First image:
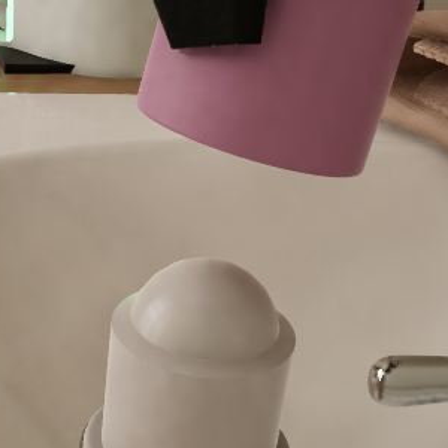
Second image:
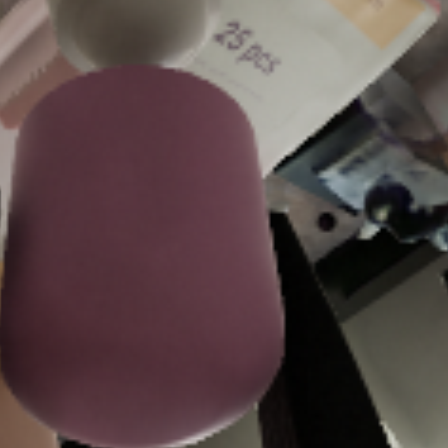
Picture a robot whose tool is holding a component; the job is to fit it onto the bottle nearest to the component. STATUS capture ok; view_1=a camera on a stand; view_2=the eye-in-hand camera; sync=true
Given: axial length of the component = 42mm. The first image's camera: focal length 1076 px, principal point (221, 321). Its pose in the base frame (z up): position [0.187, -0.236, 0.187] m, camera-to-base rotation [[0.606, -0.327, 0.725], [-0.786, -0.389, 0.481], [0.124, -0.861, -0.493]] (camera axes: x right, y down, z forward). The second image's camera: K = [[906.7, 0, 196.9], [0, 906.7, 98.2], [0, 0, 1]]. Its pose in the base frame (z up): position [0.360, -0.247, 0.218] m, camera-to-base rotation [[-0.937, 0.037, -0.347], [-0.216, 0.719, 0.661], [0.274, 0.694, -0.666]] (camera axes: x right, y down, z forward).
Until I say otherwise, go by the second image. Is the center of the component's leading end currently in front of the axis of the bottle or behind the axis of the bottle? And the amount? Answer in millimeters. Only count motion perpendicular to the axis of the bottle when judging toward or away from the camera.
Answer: In front, 1.5 mm
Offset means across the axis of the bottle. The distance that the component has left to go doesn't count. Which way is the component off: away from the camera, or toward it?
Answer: toward
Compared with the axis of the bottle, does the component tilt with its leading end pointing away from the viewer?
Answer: Yes
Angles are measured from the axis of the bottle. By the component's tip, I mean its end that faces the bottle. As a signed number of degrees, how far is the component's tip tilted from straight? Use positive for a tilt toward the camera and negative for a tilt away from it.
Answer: -7.1°
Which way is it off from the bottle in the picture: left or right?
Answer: Left
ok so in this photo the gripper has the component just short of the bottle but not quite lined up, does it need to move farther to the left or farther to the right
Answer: farther to the right
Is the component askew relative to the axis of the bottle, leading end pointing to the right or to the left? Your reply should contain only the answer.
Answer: Right
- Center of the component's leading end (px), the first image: (249, 136)
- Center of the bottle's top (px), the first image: (212, 266)
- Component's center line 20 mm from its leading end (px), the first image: (288, 8)
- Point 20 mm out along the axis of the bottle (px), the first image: (228, 148)
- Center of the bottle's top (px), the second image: (155, 61)
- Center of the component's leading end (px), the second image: (136, 156)
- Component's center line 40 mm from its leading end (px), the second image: (144, 392)
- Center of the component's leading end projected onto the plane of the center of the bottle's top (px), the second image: (109, 69)
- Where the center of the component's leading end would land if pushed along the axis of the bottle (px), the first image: (233, 249)
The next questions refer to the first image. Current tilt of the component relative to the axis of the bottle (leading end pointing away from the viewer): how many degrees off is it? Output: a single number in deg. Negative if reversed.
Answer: -9.2
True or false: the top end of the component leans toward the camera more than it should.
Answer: False
